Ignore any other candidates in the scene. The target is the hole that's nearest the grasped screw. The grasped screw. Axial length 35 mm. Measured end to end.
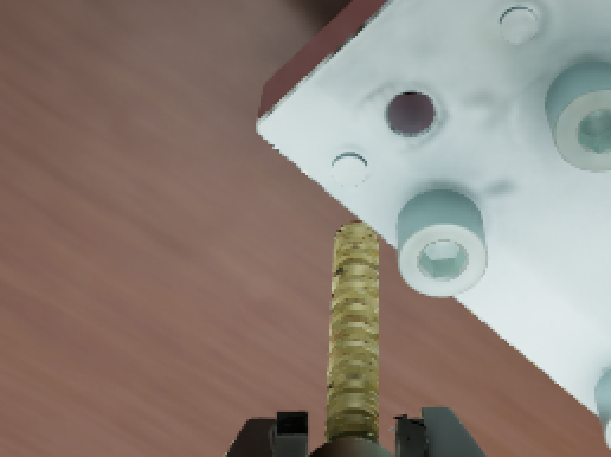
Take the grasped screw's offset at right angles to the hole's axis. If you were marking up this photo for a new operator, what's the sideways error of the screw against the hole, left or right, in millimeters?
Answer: Left, 7.0 mm

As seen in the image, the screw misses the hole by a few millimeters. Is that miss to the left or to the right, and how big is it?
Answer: To the left, 7.0 mm

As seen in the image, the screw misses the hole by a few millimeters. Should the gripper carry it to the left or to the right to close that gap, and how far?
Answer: To the right, 7.0 mm

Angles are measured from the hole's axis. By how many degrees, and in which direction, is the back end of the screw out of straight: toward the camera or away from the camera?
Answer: 8°, away from the camera

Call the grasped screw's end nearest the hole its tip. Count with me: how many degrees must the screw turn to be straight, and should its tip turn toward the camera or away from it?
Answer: 8 degrees, away from the camera.

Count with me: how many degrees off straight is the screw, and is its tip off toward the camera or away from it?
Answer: 8 degrees, toward the camera.

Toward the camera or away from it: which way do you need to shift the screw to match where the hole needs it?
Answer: Away

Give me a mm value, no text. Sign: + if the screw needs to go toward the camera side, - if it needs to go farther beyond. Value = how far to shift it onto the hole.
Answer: -1.9
